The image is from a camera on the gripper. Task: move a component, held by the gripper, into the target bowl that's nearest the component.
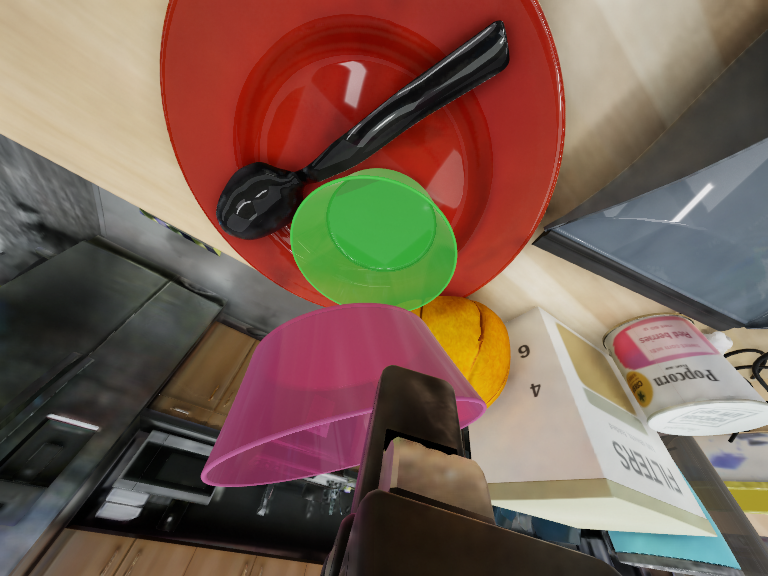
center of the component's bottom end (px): (346, 352)
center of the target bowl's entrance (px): (371, 260)
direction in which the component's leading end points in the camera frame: [-0.22, -0.75, 0.63]
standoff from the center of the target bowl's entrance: 67 mm
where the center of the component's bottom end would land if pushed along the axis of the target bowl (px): (367, 275)
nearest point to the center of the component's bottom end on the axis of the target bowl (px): (351, 338)
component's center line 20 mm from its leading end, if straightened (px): (337, 385)
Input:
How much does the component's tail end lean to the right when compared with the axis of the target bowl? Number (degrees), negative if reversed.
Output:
21
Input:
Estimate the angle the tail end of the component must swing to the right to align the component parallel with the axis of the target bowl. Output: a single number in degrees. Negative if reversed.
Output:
-21
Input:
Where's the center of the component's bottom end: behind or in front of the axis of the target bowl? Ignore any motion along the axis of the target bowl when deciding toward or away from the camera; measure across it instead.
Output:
behind
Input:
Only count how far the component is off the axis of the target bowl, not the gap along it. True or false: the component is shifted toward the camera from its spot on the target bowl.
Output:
False
